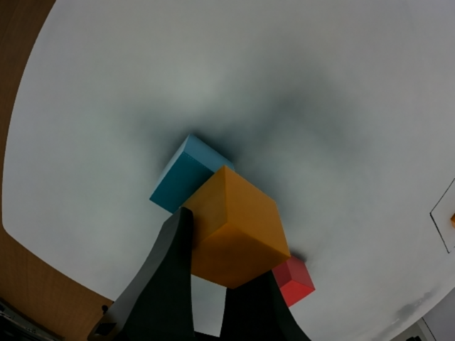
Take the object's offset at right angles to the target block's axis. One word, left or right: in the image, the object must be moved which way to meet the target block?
left
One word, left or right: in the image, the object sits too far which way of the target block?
right
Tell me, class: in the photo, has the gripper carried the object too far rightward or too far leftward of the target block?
It has carried it too far rightward.
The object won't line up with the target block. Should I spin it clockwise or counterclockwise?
Spin it 3° counterclockwise.
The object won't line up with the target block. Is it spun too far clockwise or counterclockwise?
It's spun 3° too far clockwise.
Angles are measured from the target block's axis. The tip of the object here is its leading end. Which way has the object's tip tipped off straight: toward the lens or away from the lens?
Toward the lens, by 9°.
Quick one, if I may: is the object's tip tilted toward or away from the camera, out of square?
Toward
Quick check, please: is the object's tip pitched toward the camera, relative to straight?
Yes
